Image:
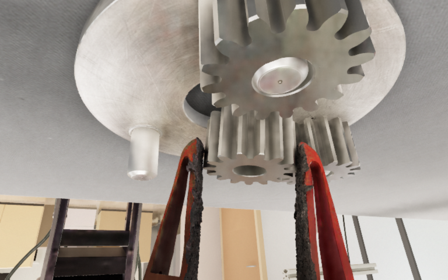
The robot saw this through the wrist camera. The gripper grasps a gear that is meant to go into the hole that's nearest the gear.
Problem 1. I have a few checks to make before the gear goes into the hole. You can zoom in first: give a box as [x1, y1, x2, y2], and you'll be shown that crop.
[160, 30, 380, 250]
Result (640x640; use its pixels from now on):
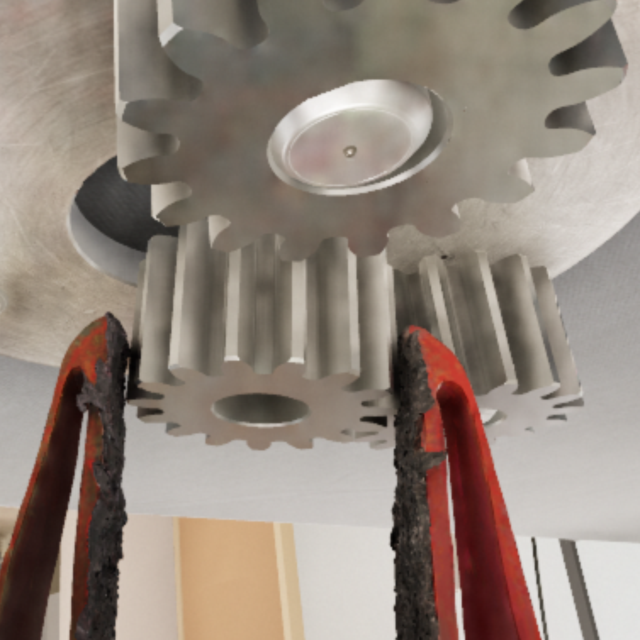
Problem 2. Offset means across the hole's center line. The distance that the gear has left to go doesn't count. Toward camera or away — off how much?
9.6 mm away from the camera.
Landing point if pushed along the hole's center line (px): (261, 251)
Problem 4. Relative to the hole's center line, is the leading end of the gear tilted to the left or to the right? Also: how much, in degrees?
6° right
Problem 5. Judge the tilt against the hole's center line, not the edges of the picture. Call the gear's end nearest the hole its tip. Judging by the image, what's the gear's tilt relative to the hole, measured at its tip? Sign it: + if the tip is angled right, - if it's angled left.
6°
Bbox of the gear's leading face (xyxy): [139, 201, 392, 325]
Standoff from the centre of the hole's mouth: 4.0 mm
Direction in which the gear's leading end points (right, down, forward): [0.06, -0.90, 0.43]
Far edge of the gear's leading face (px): (266, 325)
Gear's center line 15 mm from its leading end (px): (262, 352)
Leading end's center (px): (263, 271)
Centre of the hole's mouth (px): (227, 225)
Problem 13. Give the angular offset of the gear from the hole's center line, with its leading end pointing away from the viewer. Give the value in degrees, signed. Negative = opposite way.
+2
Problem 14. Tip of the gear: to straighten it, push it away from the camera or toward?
Toward
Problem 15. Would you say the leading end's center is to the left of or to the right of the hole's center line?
Right
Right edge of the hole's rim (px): (386, 209)
